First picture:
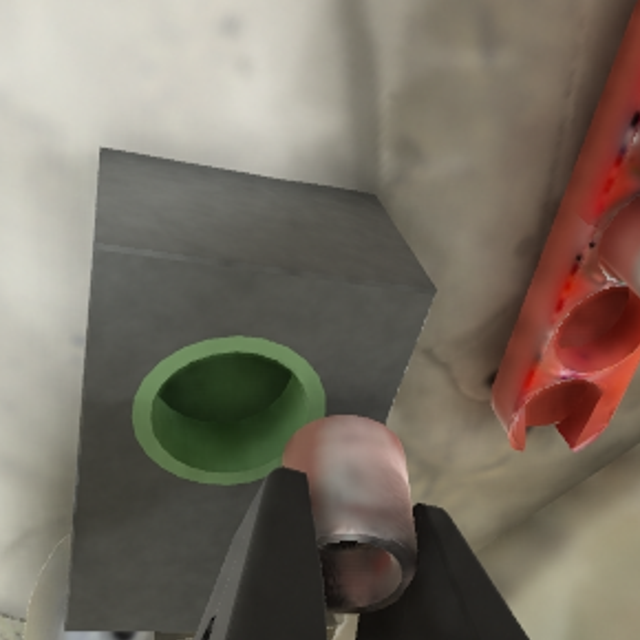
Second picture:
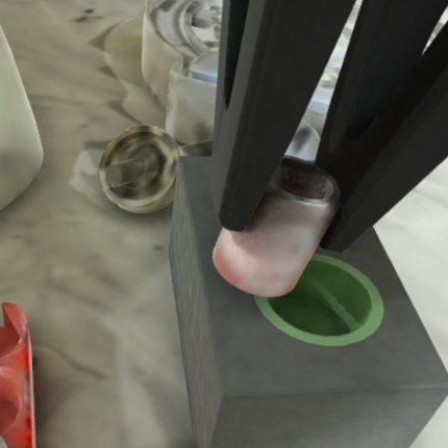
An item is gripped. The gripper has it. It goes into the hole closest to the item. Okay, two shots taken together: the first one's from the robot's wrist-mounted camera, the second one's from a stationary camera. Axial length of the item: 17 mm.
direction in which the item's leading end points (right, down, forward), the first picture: [0.01, -0.65, 0.76]
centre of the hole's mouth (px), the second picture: (318, 295)
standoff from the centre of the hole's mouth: 6.7 mm
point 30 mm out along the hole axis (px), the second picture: (378, 139)
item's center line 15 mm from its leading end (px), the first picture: (349, 563)
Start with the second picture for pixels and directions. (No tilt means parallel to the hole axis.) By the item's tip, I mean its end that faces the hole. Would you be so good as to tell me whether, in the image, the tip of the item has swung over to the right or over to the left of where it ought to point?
It has swung 8° over to the left.
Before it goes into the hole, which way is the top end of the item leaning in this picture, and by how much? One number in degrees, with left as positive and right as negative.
-8°
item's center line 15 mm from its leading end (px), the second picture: (291, 187)
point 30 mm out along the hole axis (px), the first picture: (268, 629)
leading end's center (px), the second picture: (254, 266)
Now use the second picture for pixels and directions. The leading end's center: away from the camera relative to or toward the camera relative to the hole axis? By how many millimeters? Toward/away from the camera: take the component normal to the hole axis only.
toward, 5.2 mm
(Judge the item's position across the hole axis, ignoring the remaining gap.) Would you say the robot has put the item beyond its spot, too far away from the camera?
No
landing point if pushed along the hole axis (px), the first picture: (330, 425)
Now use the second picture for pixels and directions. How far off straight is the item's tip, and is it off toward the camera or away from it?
7°, toward the camera
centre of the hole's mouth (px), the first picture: (230, 416)
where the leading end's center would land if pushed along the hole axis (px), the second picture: (247, 295)
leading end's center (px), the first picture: (343, 461)
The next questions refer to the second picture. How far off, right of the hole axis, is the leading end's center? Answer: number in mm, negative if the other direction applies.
-11.2
